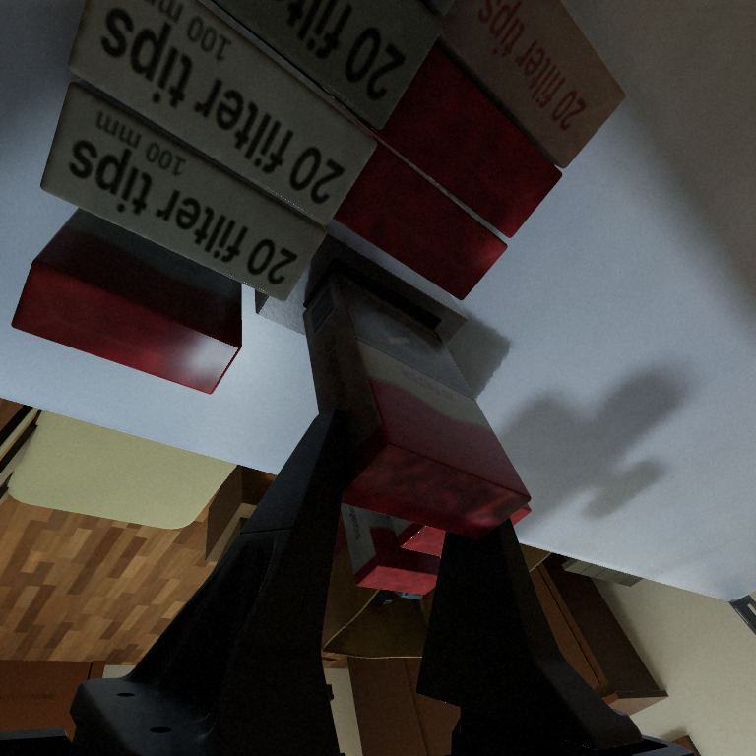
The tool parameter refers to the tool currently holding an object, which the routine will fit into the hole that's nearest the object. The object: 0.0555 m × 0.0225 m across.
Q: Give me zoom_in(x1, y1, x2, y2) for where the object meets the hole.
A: zoom_in(230, 220, 580, 570)
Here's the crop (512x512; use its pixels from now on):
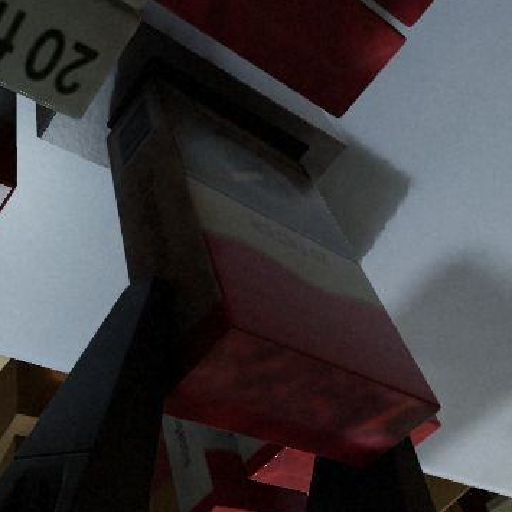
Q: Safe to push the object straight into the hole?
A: Not yet. Move the object 2.7 mm right and 2.4 mm towards the camera. Then slide it straight in.
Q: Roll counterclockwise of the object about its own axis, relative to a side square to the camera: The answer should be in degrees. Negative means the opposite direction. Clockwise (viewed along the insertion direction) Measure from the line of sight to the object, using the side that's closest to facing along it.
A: 34.4
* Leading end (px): [209, 152]
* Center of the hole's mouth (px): [213, 136]
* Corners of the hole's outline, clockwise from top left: [152, 54], [310, 146], [262, 203], [104, 126]
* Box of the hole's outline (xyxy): [104, 54, 310, 203]
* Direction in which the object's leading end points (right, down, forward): [-0.21, -0.63, 0.75]
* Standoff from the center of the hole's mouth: 2.8 mm
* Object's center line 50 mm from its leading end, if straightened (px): [259, 269]
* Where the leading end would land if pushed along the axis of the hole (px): [207, 147]
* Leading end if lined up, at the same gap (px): [215, 142]
